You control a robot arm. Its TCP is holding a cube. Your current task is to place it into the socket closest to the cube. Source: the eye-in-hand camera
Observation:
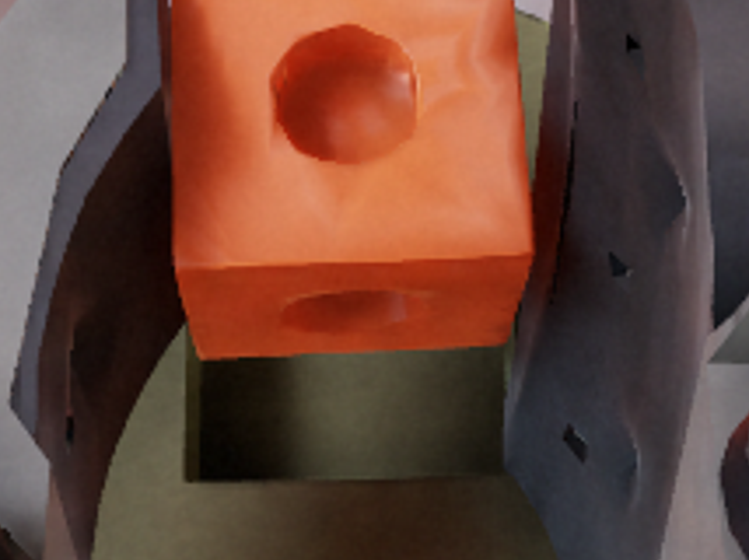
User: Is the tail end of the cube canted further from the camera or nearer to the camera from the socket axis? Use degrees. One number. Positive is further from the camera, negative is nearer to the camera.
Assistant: -4

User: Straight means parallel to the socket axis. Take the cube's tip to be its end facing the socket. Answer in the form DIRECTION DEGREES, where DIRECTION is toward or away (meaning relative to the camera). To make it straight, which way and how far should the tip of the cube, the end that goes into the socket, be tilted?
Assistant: toward 4

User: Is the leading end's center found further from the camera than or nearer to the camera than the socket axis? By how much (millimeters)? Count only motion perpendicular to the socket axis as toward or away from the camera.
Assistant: 2.4 mm further

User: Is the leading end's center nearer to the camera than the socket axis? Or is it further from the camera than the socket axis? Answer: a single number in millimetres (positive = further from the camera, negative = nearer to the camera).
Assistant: 2.4

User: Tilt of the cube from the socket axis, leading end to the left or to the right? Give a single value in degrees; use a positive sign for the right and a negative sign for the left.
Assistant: -1

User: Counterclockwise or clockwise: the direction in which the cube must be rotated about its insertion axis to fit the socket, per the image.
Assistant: clockwise

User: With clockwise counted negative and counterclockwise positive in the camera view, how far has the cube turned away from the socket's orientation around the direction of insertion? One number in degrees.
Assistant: +2°
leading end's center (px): [346, 206]
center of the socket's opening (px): [350, 316]
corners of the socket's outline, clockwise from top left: [190, 170], [504, 163], [523, 475], [182, 483]
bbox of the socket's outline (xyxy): [182, 163, 523, 483]
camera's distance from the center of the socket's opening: 14.1 cm
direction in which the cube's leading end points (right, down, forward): [-0.02, 0.40, 0.92]
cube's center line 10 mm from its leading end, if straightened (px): [343, 142]
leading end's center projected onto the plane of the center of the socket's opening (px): [350, 285]
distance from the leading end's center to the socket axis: 2.4 mm
